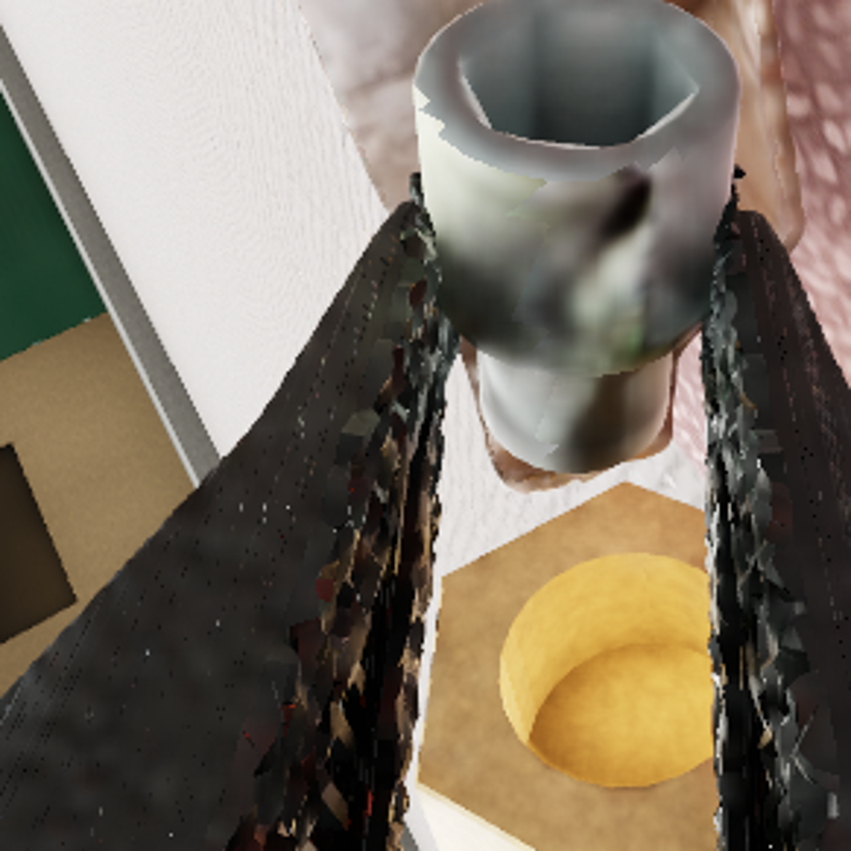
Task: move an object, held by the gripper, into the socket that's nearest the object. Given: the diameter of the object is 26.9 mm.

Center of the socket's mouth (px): (626, 660)
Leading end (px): (574, 399)
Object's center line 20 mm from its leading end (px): (575, 264)
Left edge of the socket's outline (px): (499, 686)
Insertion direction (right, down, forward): [0.16, 0.82, 0.56]
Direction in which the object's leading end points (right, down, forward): [0.01, 0.77, 0.64]
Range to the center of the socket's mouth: 16.4 cm
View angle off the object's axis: 39°
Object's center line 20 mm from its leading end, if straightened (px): (544, 251)
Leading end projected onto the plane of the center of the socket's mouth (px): (623, 643)
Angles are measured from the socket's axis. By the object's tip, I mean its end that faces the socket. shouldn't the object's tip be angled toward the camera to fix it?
yes
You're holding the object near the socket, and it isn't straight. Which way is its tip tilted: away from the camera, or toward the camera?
away
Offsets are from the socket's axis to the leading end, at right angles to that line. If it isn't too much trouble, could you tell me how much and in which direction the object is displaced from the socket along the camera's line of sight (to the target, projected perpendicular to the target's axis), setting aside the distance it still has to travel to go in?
2.3 mm away from the camera
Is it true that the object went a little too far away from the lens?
Yes
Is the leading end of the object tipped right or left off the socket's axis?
Left
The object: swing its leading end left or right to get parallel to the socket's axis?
Right
